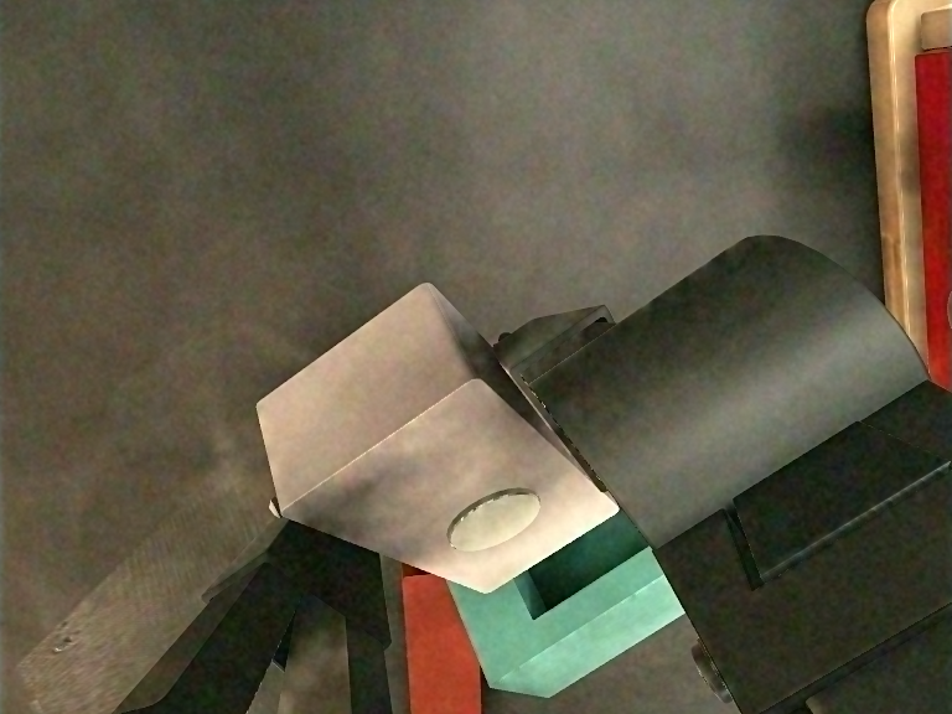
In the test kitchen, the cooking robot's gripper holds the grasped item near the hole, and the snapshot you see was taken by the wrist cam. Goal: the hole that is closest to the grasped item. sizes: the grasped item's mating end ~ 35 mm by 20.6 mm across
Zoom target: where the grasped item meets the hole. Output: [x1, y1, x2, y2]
[290, 214, 790, 714]
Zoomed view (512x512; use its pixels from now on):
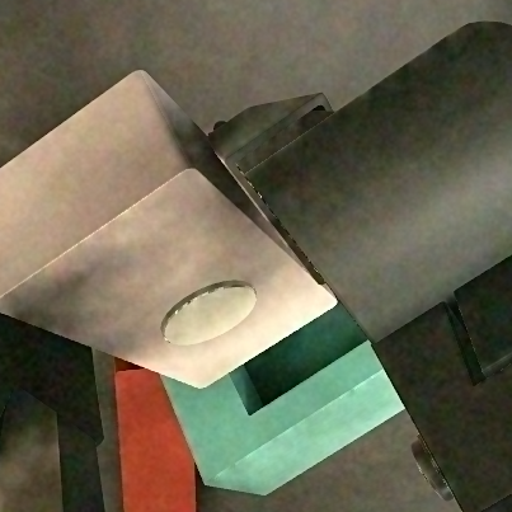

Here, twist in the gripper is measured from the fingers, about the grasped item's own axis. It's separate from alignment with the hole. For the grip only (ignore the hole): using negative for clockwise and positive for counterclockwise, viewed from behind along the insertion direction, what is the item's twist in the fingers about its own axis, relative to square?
-2°

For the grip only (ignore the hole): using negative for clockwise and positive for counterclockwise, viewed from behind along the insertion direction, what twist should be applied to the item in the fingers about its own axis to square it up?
2°

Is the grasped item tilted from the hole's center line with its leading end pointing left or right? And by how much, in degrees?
0 deg

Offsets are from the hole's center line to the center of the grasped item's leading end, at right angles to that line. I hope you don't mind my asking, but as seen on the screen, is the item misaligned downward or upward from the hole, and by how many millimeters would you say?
Upward, 1.5 mm

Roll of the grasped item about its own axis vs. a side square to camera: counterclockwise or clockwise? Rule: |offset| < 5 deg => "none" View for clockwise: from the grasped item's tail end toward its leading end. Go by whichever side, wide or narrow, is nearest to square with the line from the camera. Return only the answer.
clockwise

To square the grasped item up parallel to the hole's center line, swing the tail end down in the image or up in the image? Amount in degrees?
1 deg up
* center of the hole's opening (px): (290, 336)
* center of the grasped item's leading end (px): (248, 306)
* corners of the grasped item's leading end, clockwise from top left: (167, 308), (293, 226), (340, 303), (202, 390)
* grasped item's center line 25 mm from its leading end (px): (198, 272)
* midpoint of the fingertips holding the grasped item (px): (149, 221)
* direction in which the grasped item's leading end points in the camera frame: [0.45, 0.44, 0.78]
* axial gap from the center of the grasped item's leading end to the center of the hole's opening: 22.1 mm
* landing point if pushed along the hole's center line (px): (283, 330)
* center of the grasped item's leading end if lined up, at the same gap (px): (256, 312)
